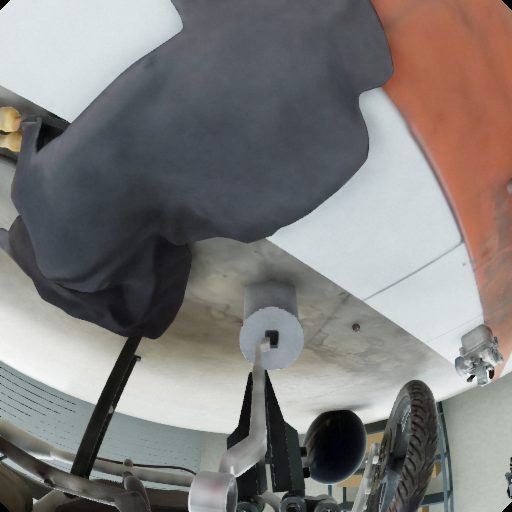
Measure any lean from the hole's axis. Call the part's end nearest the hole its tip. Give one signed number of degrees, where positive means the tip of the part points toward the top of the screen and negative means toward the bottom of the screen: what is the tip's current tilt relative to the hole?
3
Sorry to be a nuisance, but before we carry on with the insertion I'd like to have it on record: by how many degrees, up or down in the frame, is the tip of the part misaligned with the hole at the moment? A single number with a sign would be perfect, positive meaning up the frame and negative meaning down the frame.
+3°
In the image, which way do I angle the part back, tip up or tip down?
Tip down
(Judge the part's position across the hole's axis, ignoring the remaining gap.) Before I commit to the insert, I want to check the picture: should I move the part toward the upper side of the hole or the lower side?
Move it toward the upper side in the picture.
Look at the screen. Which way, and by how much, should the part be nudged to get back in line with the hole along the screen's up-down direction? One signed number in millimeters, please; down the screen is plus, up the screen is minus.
-3 mm
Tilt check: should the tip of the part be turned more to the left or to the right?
right
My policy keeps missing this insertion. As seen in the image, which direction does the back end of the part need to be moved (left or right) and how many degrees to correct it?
Left, 2 degrees
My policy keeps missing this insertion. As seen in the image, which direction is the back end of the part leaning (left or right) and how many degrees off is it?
Right, 2 degrees
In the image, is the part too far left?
Yes
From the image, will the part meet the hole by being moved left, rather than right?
No
